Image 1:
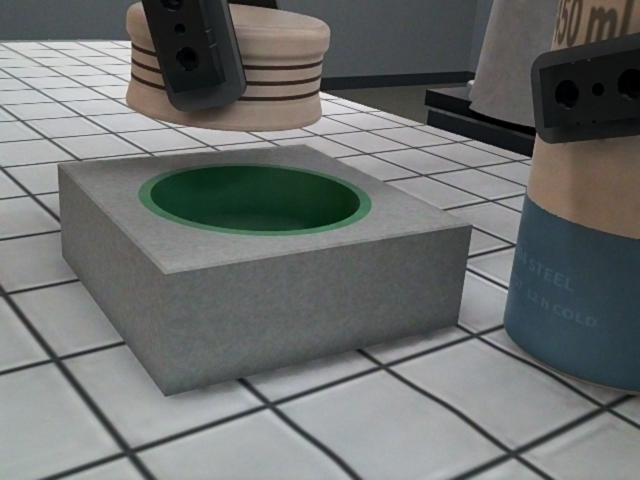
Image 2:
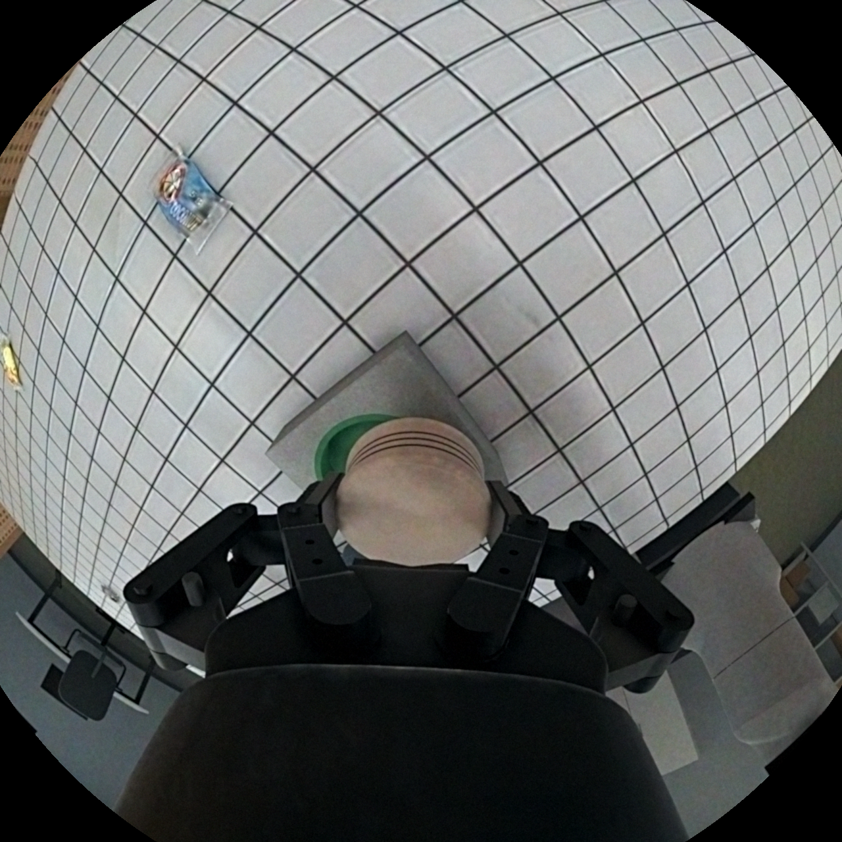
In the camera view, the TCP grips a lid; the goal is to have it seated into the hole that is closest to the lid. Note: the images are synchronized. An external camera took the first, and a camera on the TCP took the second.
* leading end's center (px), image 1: [225, 107]
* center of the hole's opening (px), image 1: [256, 194]
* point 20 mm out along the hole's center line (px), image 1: [259, 133]
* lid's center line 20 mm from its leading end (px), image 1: [228, 46]
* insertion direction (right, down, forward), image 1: [-0.07, 0.93, 0.36]
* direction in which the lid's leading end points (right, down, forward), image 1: [-0.10, 0.92, 0.37]
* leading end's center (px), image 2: [414, 477]
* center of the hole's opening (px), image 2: [379, 474]
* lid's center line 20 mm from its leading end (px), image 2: [413, 507]
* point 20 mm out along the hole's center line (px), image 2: [375, 497]
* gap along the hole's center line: 23.0 mm
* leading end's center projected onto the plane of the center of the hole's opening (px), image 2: [415, 451]
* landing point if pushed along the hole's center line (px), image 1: [223, 173]
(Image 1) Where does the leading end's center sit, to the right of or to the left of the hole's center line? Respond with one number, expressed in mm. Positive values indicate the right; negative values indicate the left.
-11.2
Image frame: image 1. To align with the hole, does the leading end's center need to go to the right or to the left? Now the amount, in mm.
11.2 mm right
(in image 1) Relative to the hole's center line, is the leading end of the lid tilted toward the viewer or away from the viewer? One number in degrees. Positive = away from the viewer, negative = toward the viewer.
1.1
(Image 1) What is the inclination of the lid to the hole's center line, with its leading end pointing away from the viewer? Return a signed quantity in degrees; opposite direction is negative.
1.1
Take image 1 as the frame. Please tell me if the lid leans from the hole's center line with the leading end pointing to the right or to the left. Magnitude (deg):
1.7° left
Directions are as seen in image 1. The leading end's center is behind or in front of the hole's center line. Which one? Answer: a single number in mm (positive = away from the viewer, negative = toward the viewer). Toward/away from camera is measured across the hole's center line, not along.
22.3
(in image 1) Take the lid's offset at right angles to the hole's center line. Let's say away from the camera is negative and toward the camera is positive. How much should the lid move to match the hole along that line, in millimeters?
+22.3 mm
